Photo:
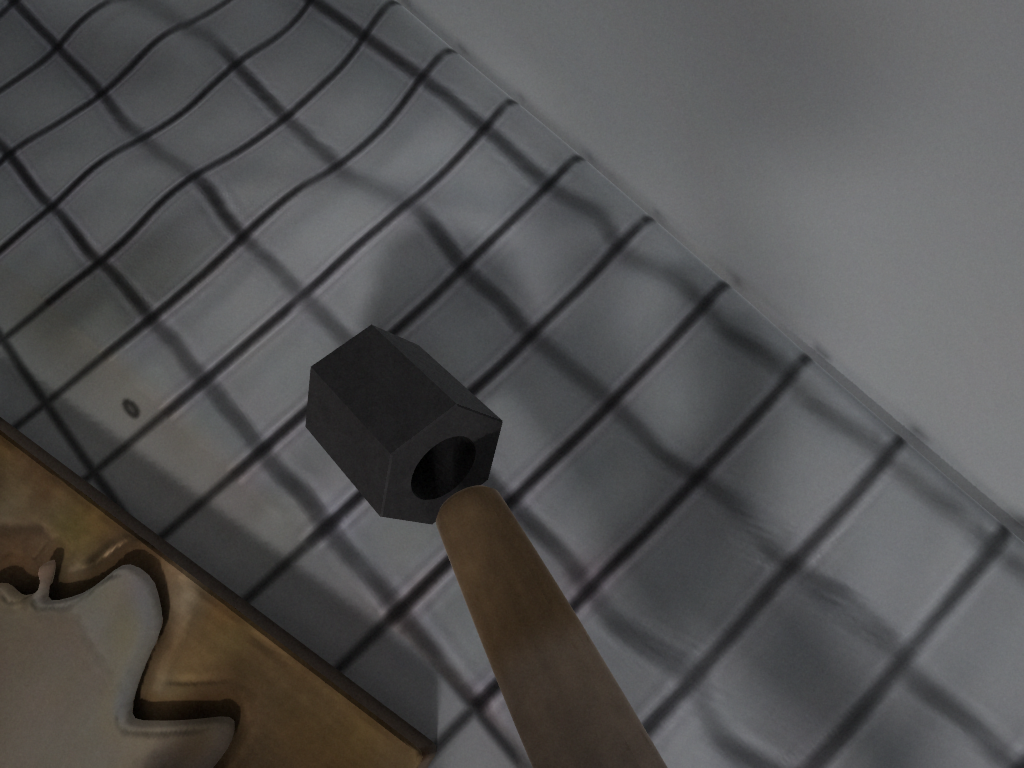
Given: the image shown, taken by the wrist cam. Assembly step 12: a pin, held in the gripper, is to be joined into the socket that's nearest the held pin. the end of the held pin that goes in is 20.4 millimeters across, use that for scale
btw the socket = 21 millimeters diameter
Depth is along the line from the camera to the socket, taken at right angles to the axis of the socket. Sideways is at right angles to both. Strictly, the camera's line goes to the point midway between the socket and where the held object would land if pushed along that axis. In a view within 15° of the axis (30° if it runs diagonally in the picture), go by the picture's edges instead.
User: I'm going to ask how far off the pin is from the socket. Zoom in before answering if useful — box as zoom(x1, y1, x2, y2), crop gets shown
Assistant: zoom(320, 290, 740, 710)
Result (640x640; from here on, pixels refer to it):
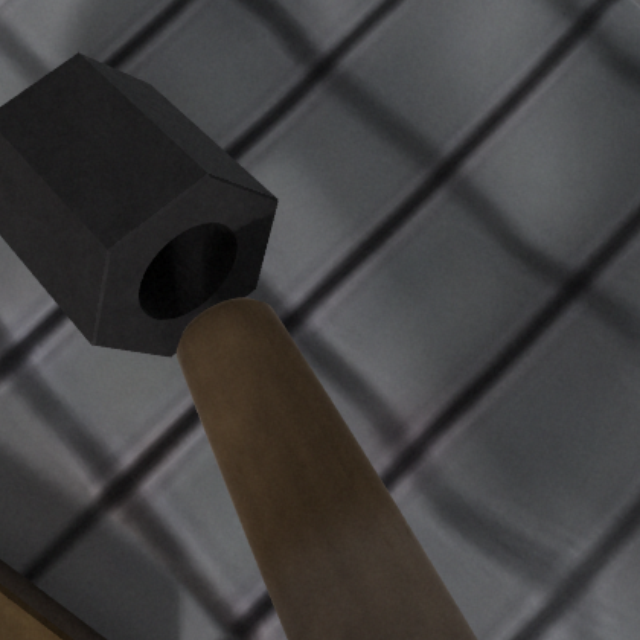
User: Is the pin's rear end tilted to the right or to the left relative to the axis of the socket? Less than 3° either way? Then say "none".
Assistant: Left
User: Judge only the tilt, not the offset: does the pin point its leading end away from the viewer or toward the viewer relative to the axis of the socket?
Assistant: Toward
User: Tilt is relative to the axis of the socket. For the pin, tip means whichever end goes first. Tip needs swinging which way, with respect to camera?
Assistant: Away from the camera.
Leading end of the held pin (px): (219, 321)
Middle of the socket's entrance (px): (189, 271)
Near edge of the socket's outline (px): (164, 245)
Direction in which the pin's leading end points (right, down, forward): [-0.43, -0.70, 0.57]
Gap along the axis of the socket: 12 mm
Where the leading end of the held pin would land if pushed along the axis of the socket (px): (180, 280)
